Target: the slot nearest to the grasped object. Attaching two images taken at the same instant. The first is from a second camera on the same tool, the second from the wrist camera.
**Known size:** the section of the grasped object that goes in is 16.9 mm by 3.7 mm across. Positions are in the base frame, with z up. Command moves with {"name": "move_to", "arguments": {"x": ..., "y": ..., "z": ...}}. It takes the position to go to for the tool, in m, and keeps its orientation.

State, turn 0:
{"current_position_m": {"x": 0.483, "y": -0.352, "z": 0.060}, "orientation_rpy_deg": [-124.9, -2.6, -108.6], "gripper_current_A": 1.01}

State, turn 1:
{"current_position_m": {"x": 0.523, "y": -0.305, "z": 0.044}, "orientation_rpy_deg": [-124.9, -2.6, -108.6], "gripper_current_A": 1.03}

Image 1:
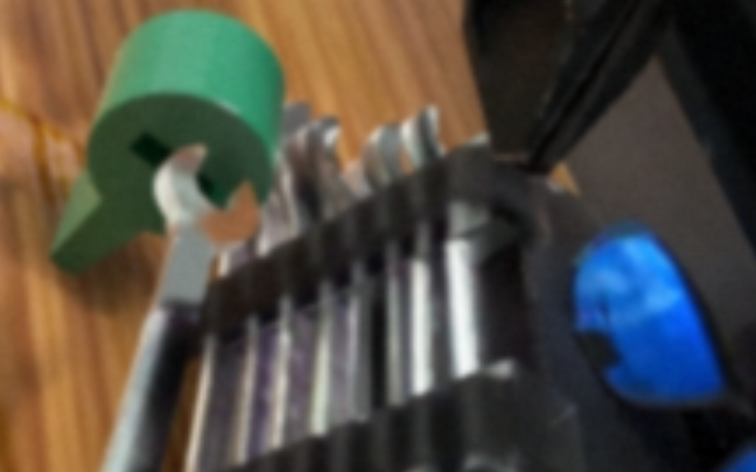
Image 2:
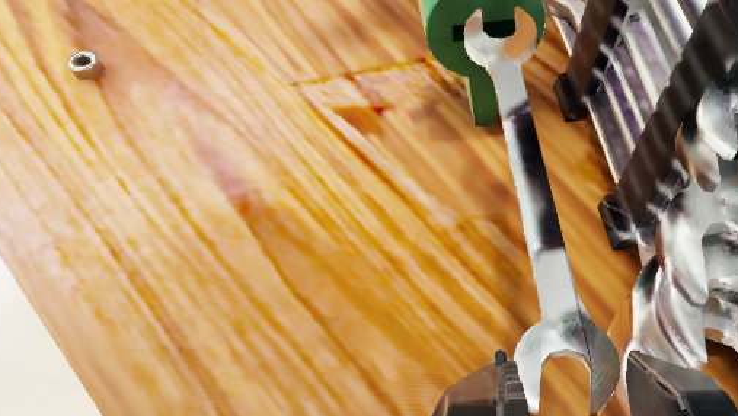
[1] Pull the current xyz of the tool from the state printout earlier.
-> {"x": 0.523, "y": -0.305, "z": 0.044}

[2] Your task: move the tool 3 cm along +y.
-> {"name": "move_to", "arguments": {"x": 0.523, "y": -0.275, "z": 0.044}}

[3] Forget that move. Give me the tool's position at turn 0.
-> {"x": 0.483, "y": -0.352, "z": 0.060}
